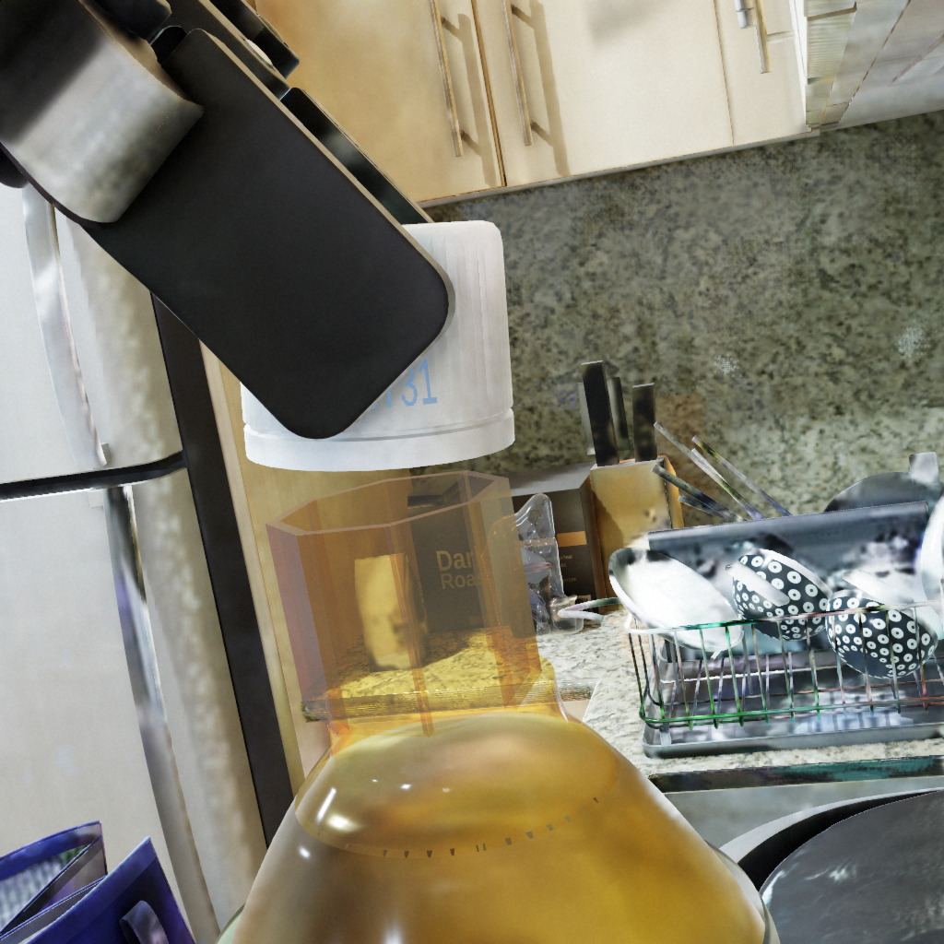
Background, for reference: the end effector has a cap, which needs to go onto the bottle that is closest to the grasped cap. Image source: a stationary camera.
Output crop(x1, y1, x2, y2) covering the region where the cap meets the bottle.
crop(170, 280, 560, 670)
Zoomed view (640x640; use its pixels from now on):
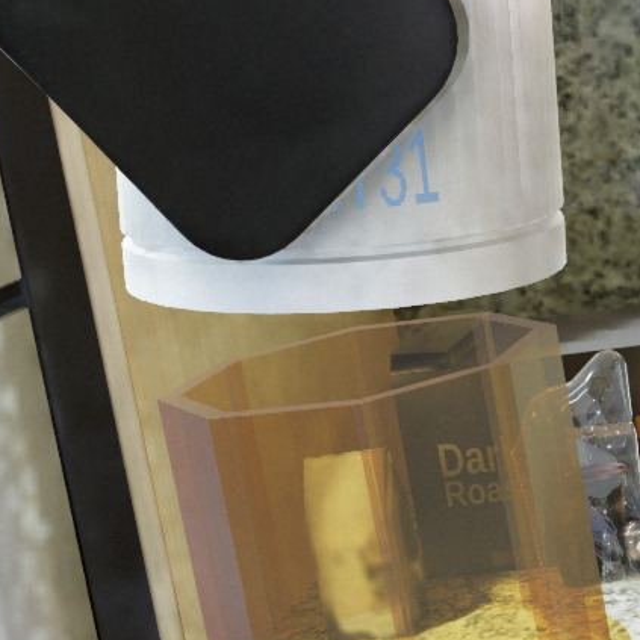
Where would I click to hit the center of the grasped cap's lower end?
(346,272)
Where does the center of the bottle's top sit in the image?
(356,360)
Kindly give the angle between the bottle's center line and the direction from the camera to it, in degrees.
80
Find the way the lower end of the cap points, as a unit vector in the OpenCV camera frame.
[0.06, 0.98, 0.19]
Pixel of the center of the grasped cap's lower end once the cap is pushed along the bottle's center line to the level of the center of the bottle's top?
(358,336)
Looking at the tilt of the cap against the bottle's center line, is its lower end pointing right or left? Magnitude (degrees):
6° left
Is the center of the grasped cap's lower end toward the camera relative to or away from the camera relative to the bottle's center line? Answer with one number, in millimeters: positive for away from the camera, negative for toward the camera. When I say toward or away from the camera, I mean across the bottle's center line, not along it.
8.9
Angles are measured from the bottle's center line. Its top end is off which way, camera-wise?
Toward the camera.
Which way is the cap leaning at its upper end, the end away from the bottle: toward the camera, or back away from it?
Toward the camera
